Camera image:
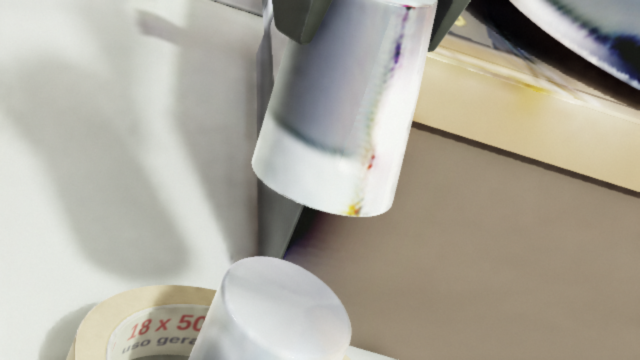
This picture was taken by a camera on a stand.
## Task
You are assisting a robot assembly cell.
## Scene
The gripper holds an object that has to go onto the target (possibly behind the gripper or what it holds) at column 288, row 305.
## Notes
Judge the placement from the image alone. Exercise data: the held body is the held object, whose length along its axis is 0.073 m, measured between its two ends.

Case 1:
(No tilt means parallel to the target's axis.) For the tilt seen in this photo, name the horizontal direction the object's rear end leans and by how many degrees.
Left, 9°
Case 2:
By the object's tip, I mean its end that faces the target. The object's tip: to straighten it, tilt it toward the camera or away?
Away, by 9°.
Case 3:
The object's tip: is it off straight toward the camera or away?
Toward, by 9°.
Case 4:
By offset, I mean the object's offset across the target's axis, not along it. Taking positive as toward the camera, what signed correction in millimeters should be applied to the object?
+6.6 mm
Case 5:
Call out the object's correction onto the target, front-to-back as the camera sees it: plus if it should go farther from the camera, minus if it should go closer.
-6.6 mm
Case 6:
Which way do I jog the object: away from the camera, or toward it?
toward
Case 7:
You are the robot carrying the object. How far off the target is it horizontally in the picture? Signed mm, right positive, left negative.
-5.3 mm
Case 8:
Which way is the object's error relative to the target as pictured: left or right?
Left
